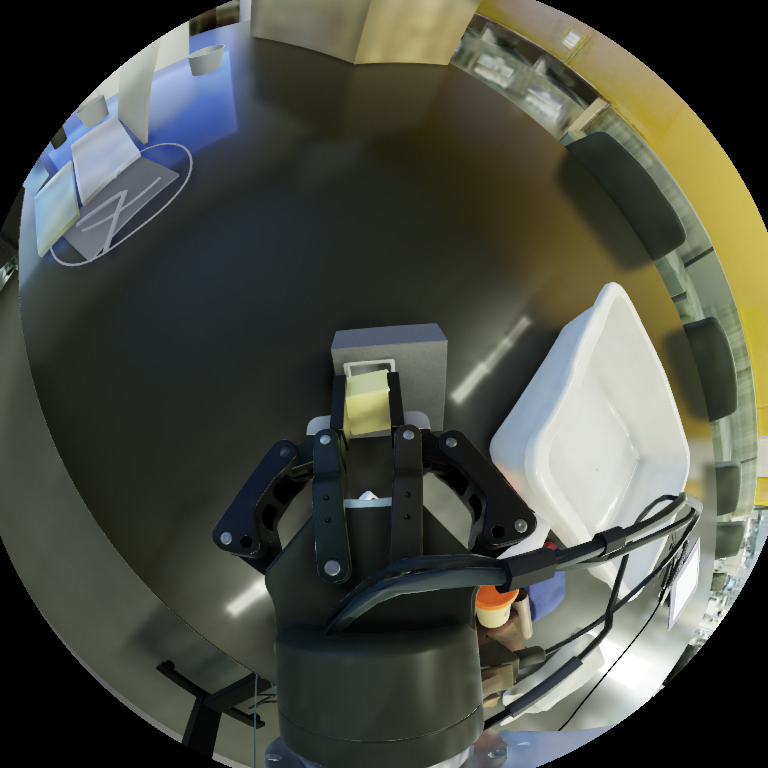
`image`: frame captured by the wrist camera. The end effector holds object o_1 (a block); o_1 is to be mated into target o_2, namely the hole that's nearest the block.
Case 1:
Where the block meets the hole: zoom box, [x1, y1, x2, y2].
[310, 320, 430, 440]
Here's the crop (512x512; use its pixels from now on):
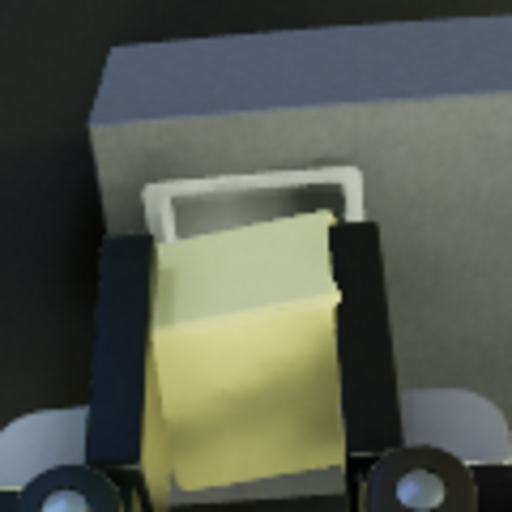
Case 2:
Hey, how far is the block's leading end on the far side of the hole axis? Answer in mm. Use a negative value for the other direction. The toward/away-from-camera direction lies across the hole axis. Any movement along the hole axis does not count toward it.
-5
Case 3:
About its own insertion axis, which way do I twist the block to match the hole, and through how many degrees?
Clockwise, through 8 degrees.
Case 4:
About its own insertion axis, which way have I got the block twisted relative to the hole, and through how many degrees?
Counterclockwise, through 8 degrees.
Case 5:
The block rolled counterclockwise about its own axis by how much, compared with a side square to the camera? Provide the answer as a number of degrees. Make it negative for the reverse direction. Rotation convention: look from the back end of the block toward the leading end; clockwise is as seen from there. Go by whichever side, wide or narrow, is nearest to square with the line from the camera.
14
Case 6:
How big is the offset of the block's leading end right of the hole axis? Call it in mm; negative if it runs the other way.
-1
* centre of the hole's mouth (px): (260, 266)
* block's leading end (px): (255, 305)
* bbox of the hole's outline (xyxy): [159, 181, 355, 346]
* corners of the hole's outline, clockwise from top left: (159, 196), (345, 181), (355, 332), (182, 346)
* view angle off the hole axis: 31°
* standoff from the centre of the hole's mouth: 20 mm
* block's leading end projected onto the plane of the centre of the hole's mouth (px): (255, 237)
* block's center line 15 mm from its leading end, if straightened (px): (255, 367)
